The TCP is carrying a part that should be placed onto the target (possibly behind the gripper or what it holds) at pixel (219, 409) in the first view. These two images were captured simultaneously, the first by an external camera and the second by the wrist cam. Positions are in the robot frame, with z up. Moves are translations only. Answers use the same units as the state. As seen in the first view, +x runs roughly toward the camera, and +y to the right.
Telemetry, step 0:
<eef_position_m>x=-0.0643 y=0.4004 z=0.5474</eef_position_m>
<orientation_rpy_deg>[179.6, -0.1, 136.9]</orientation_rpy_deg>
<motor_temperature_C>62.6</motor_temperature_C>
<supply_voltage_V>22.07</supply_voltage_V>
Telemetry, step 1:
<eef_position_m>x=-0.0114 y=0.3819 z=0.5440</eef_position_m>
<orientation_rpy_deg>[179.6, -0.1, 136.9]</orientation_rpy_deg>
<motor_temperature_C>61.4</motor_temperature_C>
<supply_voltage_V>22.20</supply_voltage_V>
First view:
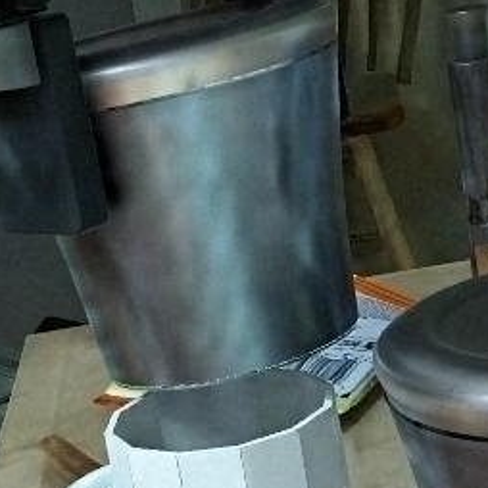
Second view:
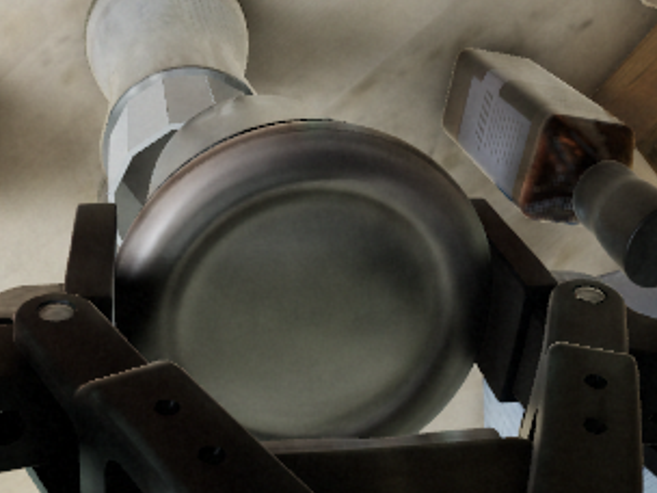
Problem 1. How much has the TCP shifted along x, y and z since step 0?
x=0.0529 y=-0.0185 z=-0.0034
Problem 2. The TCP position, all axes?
x=-0.0114 y=0.3819 z=0.5440
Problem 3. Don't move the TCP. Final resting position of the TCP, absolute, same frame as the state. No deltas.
x=-0.0114 y=0.3819 z=0.5440
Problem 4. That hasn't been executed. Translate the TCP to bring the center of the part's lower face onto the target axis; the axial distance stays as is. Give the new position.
x=0.0007 y=0.3774 z=0.5440
